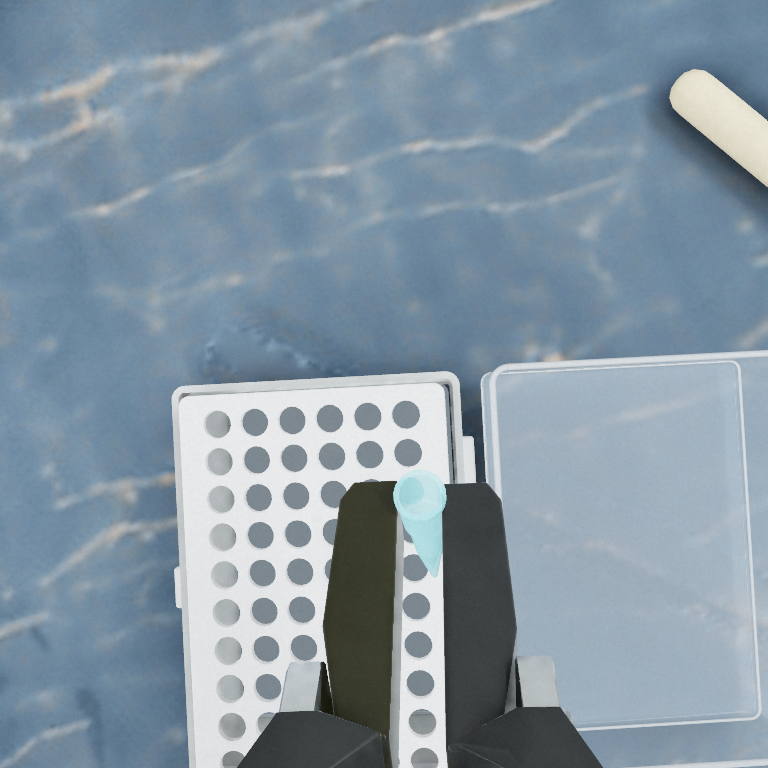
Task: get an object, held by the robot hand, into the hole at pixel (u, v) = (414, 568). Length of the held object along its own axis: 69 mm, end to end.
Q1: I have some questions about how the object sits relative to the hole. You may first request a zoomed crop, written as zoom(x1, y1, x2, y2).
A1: zoom(360, 510, 530, 680)
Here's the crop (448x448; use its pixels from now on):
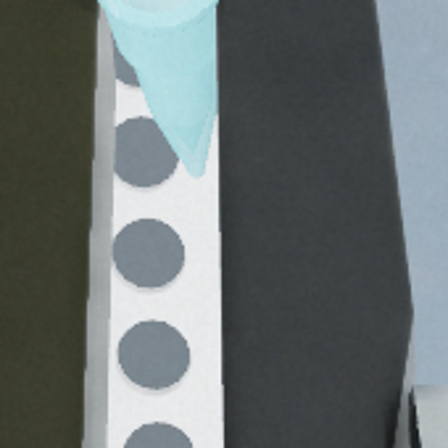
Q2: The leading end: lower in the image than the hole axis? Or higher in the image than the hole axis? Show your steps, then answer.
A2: Leading end at [196, 170], hole at [142, 154]
Gap along the axis ≈ 13.4 mm
Pushed straight in, it lands at [199, 140]
Its miss has a component of 14.5 px toward the top of the picture
Scale that way ≈ 9.69 px/mm
Offset = 14.5 / 9.69 = 1.5 mm
=> Higher
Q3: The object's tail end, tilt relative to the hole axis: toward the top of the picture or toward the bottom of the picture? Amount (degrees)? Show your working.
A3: Leading end at [196, 170]
50 mm back along its center line: [171, 32]
If it were straight, that would be at [182, 325]
The difference has a component of 278.7 px toward the top of the picture
At about 13.5 px/mm, that's 278.7 / 13.5 = 20.6 mm
Its tail end leans asin(20.6 / 50) = 24° that way, so its leading end points toward the bottom of the picture
=> Up, 24°
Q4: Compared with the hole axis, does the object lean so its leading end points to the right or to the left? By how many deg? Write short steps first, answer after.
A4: Leading end at [196, 170]
50 mm back along its center line: [171, 32]
If it were straight, that would be at [182, 325]
The difference has a component of 13.1 px to the left
At about 13.47 px/mm, that's 13.1 / 13.47 = 1.0 mm
Its tail end leans asin(1.0 / 50) = 1° that way, so its leading end points to the right
=> Right, 1°
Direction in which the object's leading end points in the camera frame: [0.10, 0.43, 0.90]
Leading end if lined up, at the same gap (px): [136, 184]
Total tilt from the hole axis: 24°
